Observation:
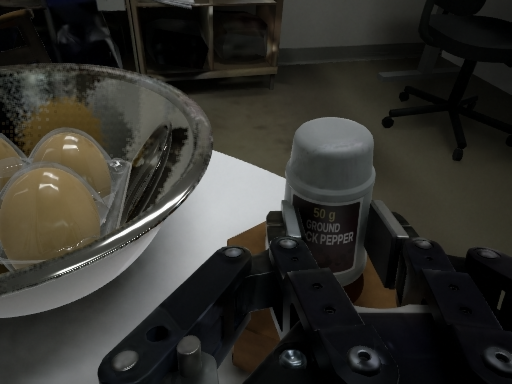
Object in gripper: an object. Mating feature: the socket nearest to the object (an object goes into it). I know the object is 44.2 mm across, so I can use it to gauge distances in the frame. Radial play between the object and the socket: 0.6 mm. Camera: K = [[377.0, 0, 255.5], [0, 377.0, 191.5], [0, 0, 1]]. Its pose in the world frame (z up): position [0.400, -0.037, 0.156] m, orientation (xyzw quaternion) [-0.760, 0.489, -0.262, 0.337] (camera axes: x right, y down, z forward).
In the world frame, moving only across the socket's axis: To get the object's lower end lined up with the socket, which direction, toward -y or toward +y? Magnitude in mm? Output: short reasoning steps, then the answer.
Move to the right ≈ 0.7 mm, along [0.07, -1.00, 0.00]
Move further from the camera ≈ -7.0 mm, along [1.00, 0.07, 0.00]
y: 0.7 × -1.0 + -7.0 × 0.07 = -1.2 mm
So: -y, 1.2 mm

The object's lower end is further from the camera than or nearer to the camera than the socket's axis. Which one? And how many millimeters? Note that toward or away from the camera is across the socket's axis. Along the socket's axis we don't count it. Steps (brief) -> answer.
Leading end at [321, 255], socket at [317, 271]
Gap along the axis ≈ 4.9 mm
Pushed straight in, it lands at [319, 261]
Its miss has a component of 10.5 px further from the camera
Scale that way ≈ 1.5 px/mm
Offset = 10.5 / 1.5 = 7.0 mm
So: further, 7.0 mm

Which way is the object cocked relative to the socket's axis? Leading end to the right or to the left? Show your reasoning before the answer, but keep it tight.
Leading end at [321, 255]
50 mm back along its center line: [329, 172]
If it were straight, that would be at [342, 176]
The difference has a component of 13.1 px to the left
At about 2.4 px/mm, that's 13.1 / 2.4 = 5.5 mm
Its top leans asin(5.5 / 50) = 6° that way, so its leading end points to the right
So: right

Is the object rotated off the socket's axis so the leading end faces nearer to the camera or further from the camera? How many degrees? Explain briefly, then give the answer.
Leading end at [321, 255]
50 mm back along its center line: [329, 172]
If it were straight, that would be at [342, 176]
The difference has a component of 1.5 px further from the camera
At about 1.35 px/mm, that's 1.5 / 1.35 = 1.1 mm
Its top leans asin(1.1 / 50) = 1° that way, so its leading end points nearer to the camera
So: nearer, 1°

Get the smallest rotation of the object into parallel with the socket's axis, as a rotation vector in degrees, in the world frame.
[6, -1, 0]

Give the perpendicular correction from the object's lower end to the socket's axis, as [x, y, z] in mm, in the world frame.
[-6.9, -1.1, 0.0]

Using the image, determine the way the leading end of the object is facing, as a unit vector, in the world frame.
[-0.02, -0.11, -0.99]
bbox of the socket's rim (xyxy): [272, 238, 363, 311]
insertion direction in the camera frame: [-0.07, 0.77, 0.63]
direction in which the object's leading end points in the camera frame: [0.03, 0.81, 0.59]
